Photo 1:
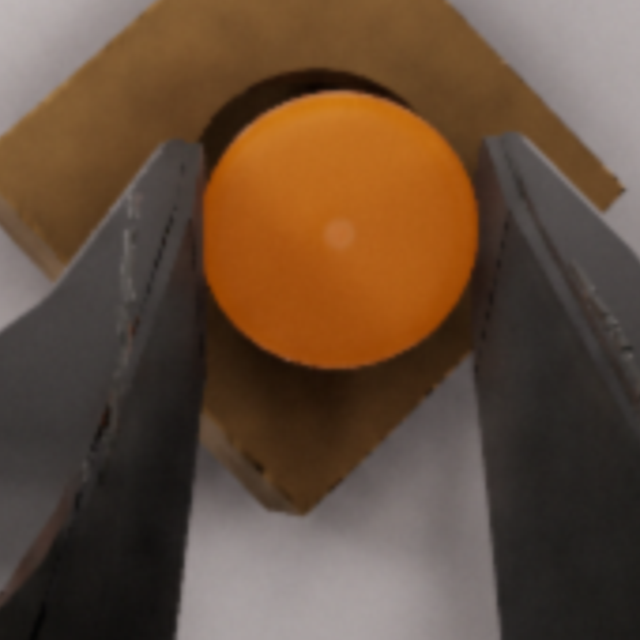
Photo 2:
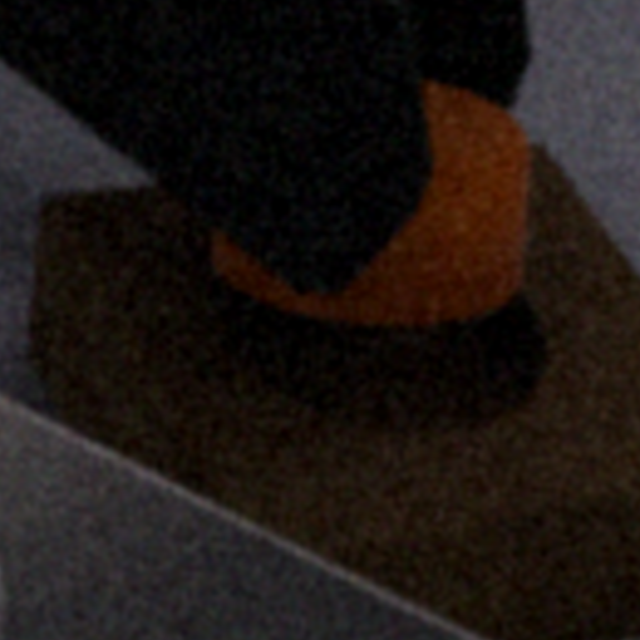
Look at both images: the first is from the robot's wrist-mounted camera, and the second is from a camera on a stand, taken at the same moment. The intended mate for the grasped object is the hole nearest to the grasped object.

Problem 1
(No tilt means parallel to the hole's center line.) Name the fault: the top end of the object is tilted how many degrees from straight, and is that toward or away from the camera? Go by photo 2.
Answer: 15.4 degrees away from the camera
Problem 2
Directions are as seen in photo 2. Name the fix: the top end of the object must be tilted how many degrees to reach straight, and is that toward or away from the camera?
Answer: 15.4 degrees toward the camera
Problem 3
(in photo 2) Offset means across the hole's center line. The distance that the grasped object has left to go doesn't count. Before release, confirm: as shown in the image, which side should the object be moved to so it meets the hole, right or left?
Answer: Right
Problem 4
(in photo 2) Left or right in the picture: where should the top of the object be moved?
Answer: Right
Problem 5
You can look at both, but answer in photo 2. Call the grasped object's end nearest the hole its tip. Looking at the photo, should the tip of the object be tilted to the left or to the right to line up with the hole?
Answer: To the left.
